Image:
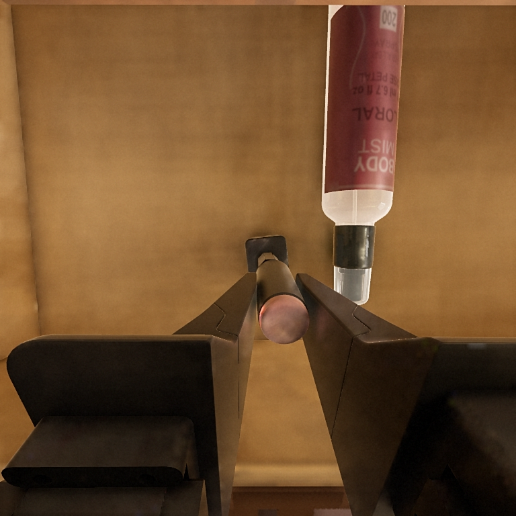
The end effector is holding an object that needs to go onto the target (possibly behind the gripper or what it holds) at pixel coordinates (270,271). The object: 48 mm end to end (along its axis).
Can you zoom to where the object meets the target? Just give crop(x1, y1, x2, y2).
crop(220, 210, 320, 310)
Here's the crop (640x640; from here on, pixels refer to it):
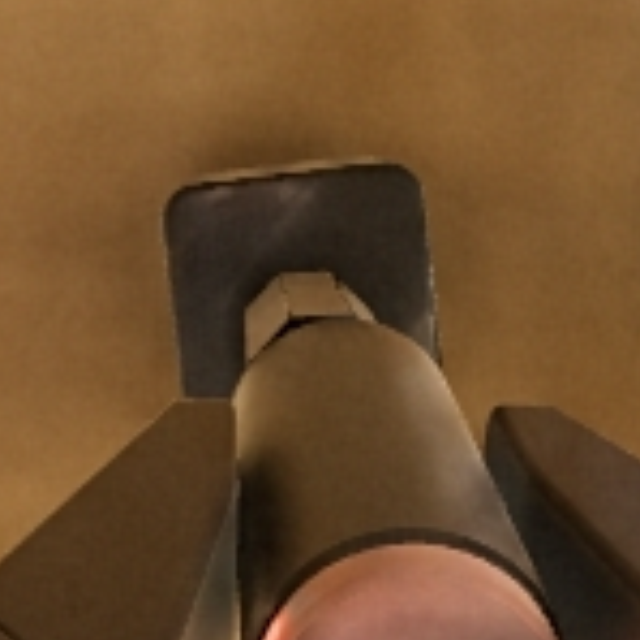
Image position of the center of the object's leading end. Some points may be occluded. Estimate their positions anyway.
(342, 430)
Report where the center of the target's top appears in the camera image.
(325, 393)
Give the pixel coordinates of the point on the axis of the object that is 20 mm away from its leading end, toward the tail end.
(366, 524)
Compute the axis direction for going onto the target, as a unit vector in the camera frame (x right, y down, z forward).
[0.00, -0.10, 0.99]
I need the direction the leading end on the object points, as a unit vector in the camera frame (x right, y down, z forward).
[-0.02, -0.22, 0.97]
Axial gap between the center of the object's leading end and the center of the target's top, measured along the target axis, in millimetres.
Unclear from nearly end-on: roughly 2 to 16 mm. A look from the side would help.
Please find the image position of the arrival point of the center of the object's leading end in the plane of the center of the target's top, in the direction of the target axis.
(338, 419)
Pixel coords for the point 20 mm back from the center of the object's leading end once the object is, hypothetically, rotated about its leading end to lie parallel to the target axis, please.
(361, 487)
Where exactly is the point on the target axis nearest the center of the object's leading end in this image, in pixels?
(328, 403)
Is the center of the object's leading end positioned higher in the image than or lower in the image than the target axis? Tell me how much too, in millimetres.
2.1 mm lower
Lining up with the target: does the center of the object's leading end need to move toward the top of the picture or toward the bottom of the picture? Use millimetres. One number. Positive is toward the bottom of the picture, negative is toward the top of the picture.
-2.1
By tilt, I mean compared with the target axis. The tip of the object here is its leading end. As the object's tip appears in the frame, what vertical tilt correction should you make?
Tip tilted down
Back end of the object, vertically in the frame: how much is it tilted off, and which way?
7°, down
